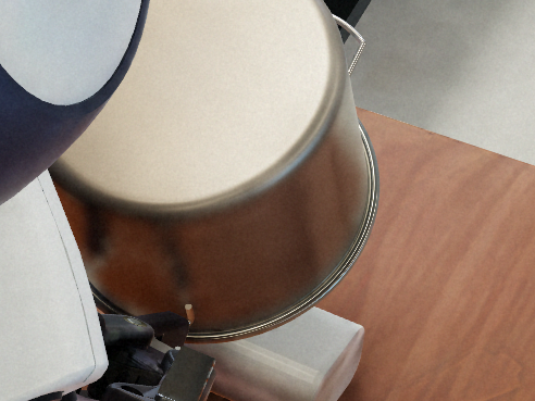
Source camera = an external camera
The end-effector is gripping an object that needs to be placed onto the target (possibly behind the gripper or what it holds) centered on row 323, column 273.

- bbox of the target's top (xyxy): [180, 268, 364, 380]
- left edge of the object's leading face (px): (55, 193)
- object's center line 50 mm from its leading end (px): (191, 108)
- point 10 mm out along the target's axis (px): (276, 298)
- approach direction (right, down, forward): [-0.12, 0.76, 0.64]
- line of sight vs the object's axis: 31.9°
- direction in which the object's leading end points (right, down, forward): [0.10, 0.49, 0.87]
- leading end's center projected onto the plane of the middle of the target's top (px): (205, 297)
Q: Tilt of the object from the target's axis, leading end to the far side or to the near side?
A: far side
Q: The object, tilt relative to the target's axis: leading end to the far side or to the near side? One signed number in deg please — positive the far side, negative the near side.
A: +21.7
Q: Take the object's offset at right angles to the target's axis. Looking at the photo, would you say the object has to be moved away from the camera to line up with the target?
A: No
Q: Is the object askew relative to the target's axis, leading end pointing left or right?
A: right
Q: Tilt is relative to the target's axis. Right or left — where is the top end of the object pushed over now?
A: It is pushed over to the left.
